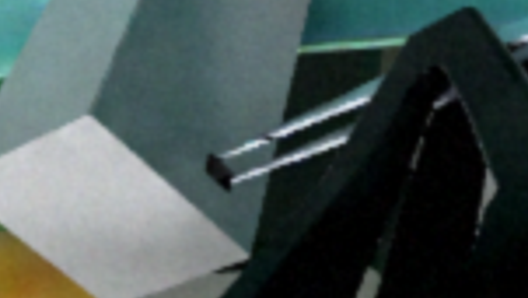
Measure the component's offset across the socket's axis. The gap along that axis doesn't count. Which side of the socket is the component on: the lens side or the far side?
the lens side
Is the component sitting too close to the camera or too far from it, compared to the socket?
Too close
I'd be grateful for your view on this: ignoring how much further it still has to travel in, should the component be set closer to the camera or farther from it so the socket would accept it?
farther
